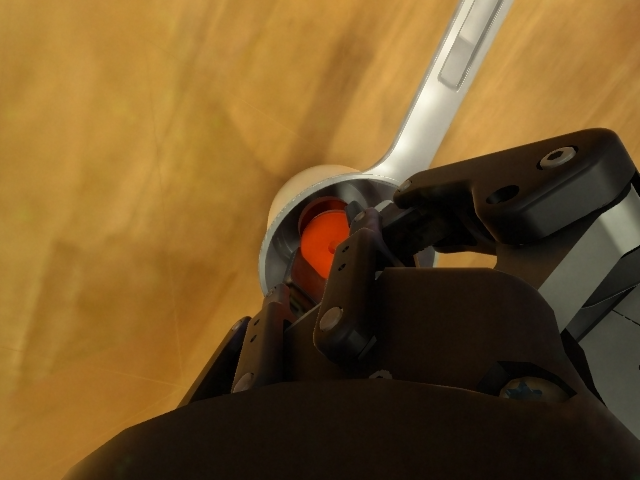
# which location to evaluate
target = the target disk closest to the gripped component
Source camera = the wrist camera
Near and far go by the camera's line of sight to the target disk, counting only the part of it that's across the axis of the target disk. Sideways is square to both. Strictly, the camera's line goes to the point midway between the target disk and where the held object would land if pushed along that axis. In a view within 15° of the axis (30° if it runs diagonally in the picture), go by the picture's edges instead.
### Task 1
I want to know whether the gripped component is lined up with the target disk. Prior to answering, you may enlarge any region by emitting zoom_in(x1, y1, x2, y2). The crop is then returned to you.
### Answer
zoom_in(270, 160, 390, 280)
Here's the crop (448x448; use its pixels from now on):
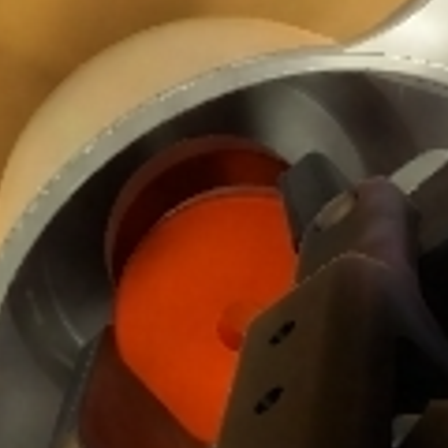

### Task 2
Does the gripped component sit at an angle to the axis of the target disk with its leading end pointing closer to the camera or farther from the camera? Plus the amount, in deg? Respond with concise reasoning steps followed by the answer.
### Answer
Leading end at [248, 308]
10 mm back along its center line: [243, 326]
If it were straight, that would be at [266, 338]
The difference has a component of 19.7 px closer to the camera
At about 6.27 px/mm, that's 19.7 / 6.27 = 3.1 mm
Its back end leans asin(3.1 / 10) = 18° that way, so its leading end points farther from the camera
Answer: farther, 18 degrees

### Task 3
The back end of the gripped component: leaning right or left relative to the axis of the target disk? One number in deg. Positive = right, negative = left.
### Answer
-11

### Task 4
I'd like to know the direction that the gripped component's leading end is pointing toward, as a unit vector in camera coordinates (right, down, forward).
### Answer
[0.13, -0.24, 0.96]

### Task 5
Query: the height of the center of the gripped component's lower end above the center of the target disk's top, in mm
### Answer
18.2 mm

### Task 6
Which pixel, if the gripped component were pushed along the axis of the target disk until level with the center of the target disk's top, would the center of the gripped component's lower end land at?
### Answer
[220, 262]

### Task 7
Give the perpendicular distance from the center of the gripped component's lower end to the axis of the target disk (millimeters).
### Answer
0.7 mm
